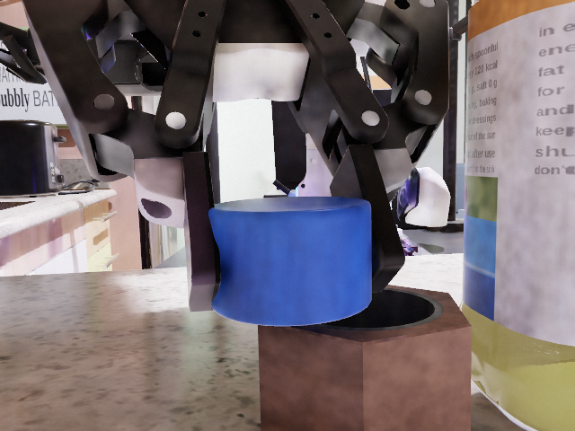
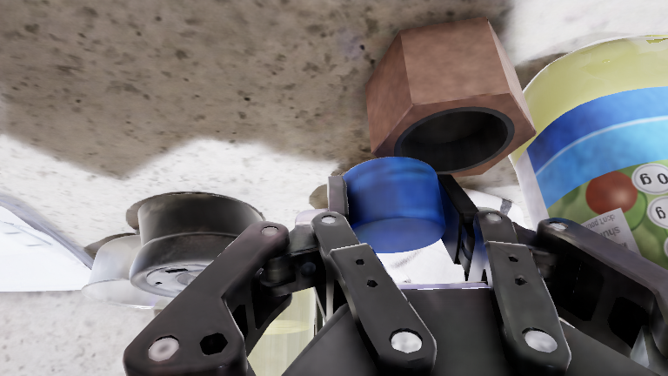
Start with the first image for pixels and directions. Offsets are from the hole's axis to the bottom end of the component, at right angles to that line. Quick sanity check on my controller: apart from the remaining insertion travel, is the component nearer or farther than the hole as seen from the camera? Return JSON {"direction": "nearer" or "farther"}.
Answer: {"direction": "nearer"}

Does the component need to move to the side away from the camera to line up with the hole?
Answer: Yes

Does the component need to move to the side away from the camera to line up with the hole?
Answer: Yes

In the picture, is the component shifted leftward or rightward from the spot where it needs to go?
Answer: It's shifted leftward.

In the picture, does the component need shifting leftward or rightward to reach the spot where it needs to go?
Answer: It needs shifting rightward.
